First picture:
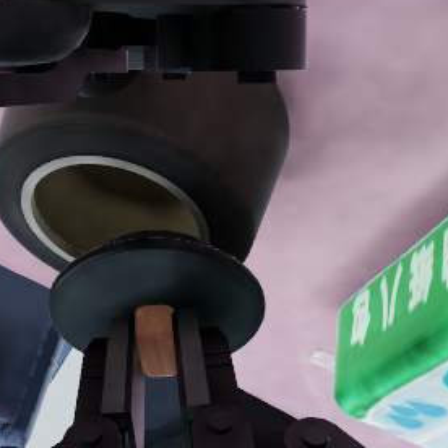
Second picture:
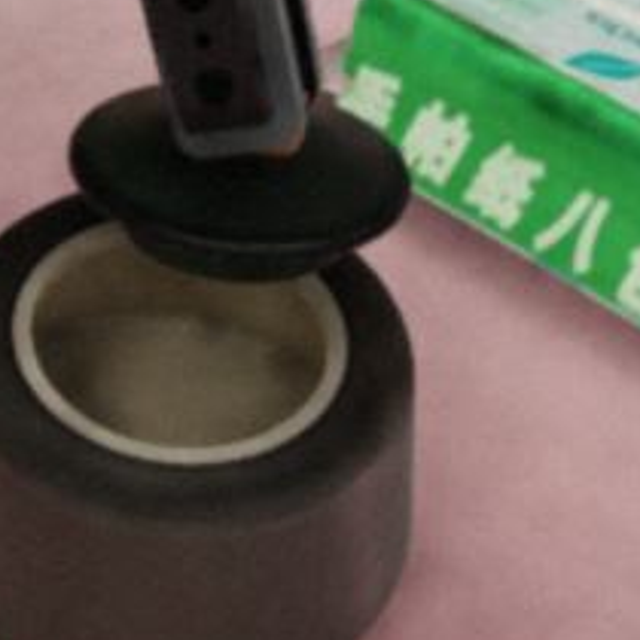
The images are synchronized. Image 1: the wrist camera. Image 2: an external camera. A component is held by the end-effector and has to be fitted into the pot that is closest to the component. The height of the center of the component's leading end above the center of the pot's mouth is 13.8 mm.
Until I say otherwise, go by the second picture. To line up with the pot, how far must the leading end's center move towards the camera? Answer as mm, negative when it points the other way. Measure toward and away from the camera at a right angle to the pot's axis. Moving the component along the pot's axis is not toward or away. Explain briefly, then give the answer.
The second picture: leading end at [230, 219], pot at [179, 328]
The first picture: leading end at [156, 276], pot at [113, 224]
Let g be the gap along the axis, d the offset away from the second picture's camera, and s the offset to the right in the second picture
s ≈ 6.8 mm
In the second picture it looks 20.6 mm out along the axis: 0.67 g + 0.74 d - 0.01 s = 20.6
In the first picture it looks 10.1 mm out along the axis: 0.81 g - 0.29 d + 0.51 s = 10.1
Solving: g = 13.7 mm, d = 15.5 mm
Final answer: 15.5
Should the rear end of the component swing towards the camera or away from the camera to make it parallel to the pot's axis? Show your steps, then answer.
If it were straight, the component would be seen about 46° from end-on
It's seen about 59° from end-on
Its rear end leans 59 - 46 = 13° away from the camera, so its leading end points towards the camera
Final answer: Towards
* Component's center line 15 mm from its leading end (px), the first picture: [156, 320]
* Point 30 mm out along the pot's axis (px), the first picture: [85, 308]
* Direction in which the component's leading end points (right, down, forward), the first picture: [0.02, -0.65, 0.76]
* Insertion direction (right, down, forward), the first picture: [0.23, -0.67, 0.70]
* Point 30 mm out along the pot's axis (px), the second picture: [192, 209]
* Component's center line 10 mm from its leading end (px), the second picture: [237, 172]
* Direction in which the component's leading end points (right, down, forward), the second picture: [-0.06, 0.84, 0.54]
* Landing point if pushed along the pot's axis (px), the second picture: [223, 272]
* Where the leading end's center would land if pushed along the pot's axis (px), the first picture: [166, 238]
